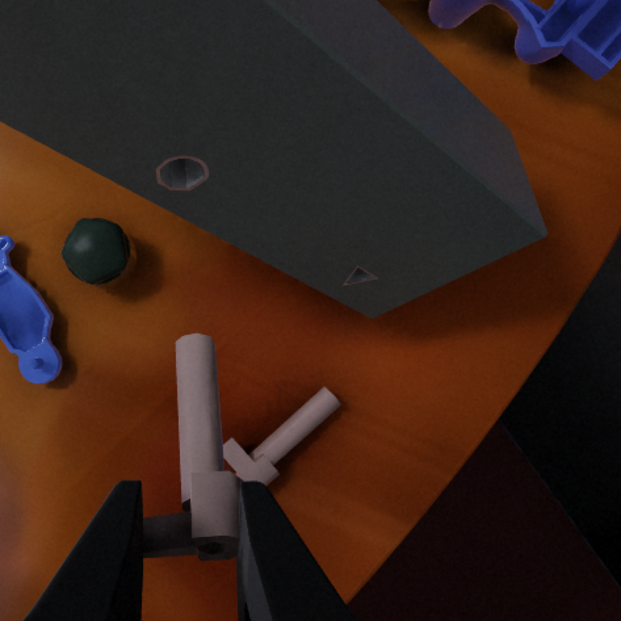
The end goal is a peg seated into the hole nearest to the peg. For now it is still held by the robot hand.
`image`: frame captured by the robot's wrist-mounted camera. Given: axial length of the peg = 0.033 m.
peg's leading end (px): (195, 344)
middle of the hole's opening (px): (182, 173)
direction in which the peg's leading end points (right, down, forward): [-0.05, -0.79, 0.61]
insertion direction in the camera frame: [-0.07, -0.85, 0.52]
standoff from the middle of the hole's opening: 32.5 mm
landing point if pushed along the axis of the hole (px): (183, 183)
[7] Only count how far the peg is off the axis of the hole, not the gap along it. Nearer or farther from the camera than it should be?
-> farther
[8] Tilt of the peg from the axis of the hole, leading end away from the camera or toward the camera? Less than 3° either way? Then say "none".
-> away
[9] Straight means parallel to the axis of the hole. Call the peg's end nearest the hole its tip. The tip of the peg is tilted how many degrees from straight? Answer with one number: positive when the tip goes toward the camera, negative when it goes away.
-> -6.2°
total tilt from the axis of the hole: 6.3°
